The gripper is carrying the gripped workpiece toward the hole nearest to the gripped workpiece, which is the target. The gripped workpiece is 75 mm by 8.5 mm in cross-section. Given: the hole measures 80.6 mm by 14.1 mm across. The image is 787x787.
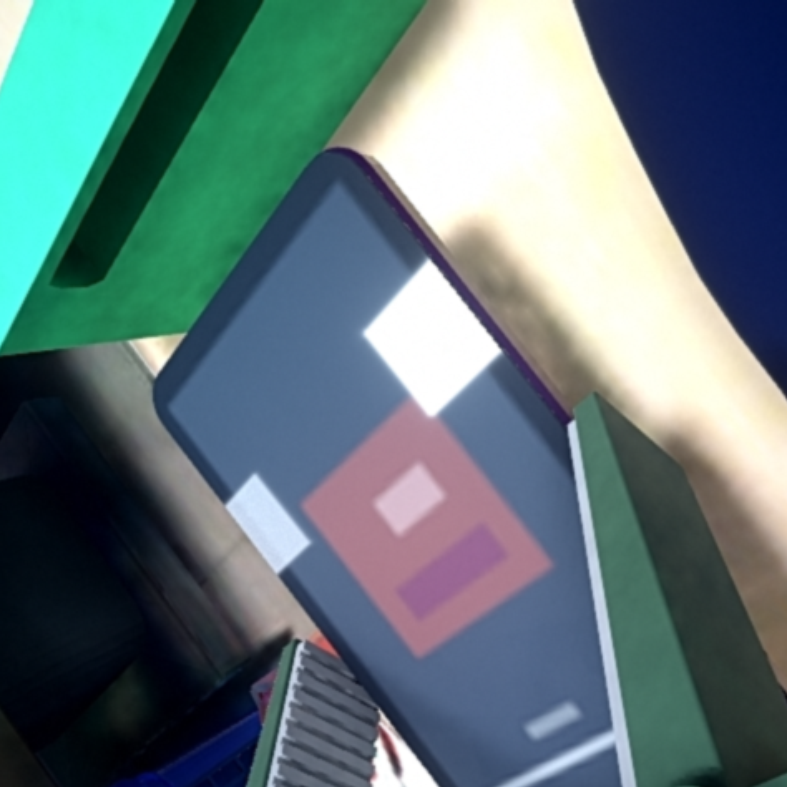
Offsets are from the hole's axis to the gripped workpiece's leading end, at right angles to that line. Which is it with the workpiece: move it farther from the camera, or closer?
Move it closer to the camera, 5.5 mm.
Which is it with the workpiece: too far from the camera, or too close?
Too far from the camera, 5.5 mm.
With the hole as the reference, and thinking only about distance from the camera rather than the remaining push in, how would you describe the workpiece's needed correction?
Closer to the camera
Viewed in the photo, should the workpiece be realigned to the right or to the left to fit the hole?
Right
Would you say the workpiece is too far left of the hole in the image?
Yes
